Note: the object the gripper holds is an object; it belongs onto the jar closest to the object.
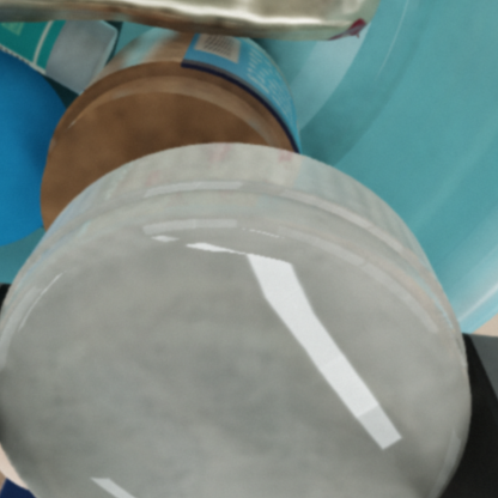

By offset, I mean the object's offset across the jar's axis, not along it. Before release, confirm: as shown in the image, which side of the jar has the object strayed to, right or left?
Right

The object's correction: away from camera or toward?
Away from the camera.

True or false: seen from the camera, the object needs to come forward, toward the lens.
False

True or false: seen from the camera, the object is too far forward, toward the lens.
True

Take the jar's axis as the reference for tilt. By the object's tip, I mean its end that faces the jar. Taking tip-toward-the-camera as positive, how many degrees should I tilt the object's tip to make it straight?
3 degrees

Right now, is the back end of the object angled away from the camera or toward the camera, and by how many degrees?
Toward the camera, 3 degrees
